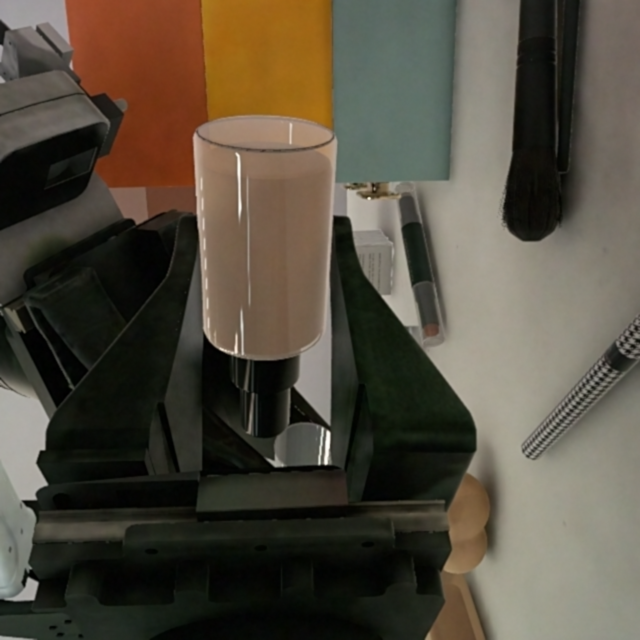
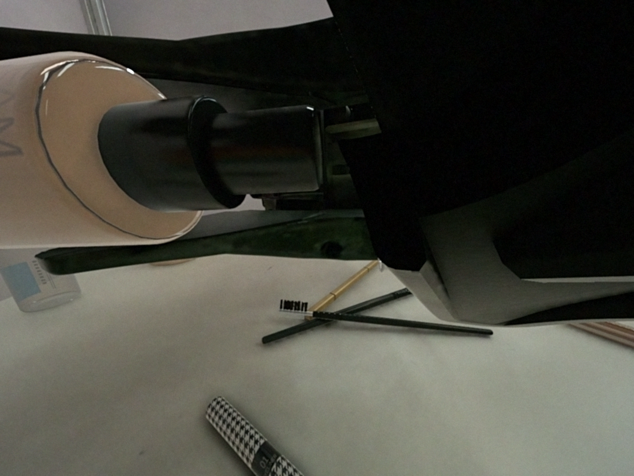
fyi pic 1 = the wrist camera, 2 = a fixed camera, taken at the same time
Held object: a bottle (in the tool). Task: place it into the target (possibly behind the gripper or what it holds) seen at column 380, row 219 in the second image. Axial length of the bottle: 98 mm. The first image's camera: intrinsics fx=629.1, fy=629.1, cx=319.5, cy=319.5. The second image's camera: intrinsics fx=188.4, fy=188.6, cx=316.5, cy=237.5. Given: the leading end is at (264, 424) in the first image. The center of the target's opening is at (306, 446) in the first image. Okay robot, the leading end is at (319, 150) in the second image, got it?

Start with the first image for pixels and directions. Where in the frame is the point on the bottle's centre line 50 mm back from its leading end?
(265, 293)

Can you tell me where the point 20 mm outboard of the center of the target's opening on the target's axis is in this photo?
(310, 408)

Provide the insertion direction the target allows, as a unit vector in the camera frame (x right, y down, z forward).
[-0.08, 0.77, 0.63]

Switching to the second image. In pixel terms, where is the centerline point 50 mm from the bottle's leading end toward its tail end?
(109, 167)

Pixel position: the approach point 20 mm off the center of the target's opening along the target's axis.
(293, 221)

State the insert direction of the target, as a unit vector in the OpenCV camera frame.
[0.97, 0.00, -0.26]

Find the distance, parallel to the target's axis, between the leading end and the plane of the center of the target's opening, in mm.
12.5 mm

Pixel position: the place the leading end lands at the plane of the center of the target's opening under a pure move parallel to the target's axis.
(381, 143)

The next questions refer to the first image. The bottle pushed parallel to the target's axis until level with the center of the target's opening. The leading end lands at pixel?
(263, 448)

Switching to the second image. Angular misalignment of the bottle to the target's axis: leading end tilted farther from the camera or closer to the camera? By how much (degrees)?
farther, 9°
